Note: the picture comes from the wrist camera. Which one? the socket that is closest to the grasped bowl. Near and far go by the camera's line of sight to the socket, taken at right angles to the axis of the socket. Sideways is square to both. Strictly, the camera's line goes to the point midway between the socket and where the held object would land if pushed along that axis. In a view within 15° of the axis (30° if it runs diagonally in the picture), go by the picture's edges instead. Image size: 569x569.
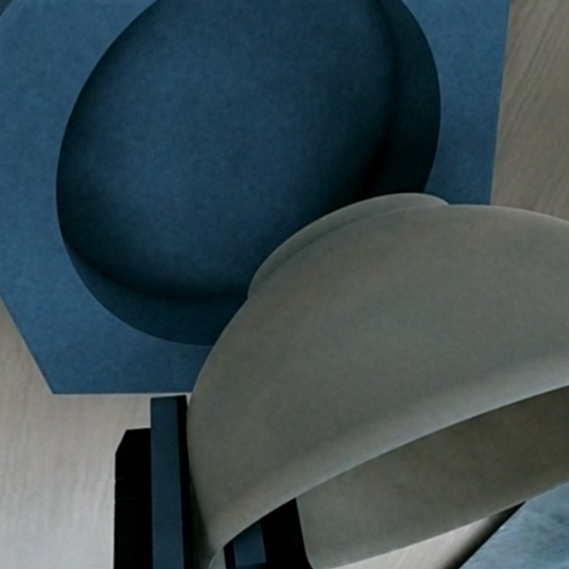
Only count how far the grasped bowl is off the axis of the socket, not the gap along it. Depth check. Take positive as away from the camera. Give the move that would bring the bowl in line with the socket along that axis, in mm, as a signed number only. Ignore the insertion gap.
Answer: -27
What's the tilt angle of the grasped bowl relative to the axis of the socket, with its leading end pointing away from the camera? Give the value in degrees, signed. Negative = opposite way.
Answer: -14.8
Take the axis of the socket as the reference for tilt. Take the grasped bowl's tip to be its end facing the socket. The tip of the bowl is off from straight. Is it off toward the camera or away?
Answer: toward
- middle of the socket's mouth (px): x=262, y=183
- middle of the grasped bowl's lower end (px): x=352, y=269
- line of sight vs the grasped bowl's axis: 62.0°
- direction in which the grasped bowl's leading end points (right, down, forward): [-0.31, -0.88, 0.37]
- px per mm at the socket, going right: 5.1
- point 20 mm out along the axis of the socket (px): x=305, y=235
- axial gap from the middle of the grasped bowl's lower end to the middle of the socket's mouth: 9 mm
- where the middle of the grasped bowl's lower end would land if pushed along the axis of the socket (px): x=333, y=247
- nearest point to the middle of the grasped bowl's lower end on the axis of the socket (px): x=280, y=205
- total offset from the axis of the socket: 27 mm
